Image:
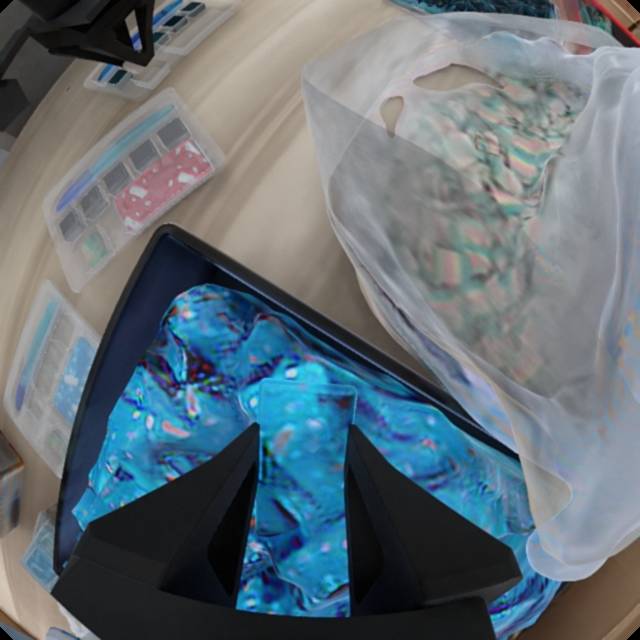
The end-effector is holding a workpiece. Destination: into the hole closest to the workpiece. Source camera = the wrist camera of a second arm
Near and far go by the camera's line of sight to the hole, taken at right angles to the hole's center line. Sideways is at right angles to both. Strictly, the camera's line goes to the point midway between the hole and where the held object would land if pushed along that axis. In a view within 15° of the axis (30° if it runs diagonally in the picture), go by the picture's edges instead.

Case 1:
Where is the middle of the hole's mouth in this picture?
(148, 69)

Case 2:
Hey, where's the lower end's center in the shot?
(139, 65)

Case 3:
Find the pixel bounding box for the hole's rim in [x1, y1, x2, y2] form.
[128, 57, 168, 83]

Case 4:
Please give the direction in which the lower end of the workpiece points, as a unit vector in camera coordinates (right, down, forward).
[-0.03, -0.03, 1.00]

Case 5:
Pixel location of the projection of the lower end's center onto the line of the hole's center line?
(143, 62)

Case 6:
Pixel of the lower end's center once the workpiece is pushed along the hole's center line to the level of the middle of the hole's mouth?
(144, 72)

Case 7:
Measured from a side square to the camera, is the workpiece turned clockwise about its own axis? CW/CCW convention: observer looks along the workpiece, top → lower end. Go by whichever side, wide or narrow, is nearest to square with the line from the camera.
No
